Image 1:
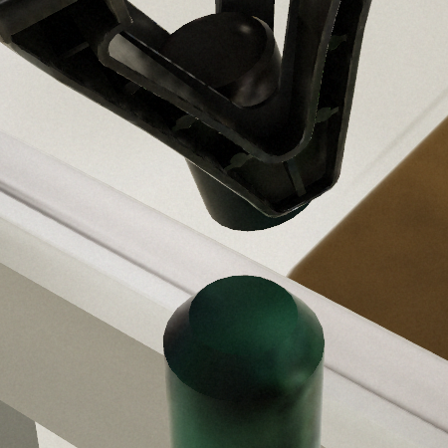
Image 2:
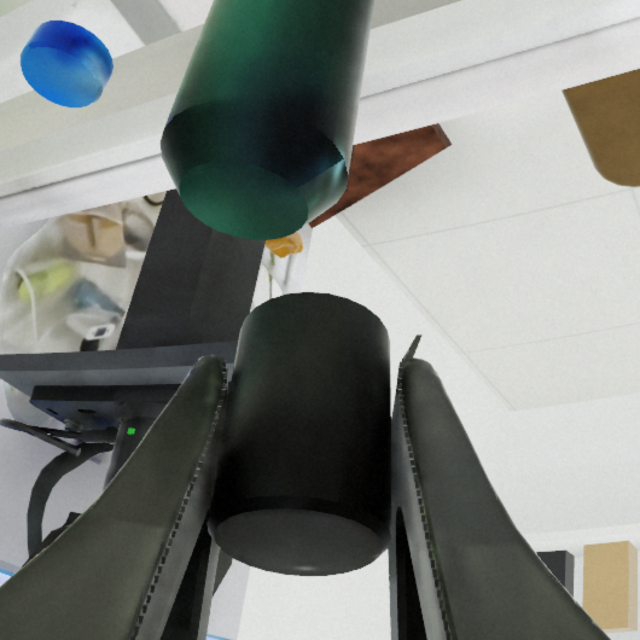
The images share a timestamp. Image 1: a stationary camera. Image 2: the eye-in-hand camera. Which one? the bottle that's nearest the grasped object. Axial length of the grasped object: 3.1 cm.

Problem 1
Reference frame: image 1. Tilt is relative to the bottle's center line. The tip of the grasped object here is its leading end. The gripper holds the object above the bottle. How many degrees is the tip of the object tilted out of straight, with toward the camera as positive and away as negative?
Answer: -2°
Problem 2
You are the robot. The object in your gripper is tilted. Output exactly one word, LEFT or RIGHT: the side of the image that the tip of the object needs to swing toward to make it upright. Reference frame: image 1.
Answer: LEFT
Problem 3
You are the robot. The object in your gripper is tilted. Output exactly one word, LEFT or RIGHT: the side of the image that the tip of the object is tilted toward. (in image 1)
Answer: RIGHT
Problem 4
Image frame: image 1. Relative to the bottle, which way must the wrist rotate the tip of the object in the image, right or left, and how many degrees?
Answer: Left, 16 degrees
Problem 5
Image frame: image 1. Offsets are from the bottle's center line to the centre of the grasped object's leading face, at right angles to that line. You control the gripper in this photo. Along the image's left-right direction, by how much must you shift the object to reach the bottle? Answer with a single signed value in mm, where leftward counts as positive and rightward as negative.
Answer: +3.5 mm
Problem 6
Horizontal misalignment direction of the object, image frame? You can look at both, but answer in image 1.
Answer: right
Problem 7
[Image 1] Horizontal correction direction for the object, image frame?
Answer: left
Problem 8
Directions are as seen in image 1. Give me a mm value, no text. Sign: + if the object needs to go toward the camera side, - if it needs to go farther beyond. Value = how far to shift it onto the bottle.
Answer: 15.4
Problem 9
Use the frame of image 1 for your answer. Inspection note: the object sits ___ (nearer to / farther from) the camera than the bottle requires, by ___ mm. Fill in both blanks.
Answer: Farther from, 15.4 mm
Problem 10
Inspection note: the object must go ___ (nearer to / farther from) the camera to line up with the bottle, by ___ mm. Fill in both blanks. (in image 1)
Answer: Nearer to, 15.4 mm
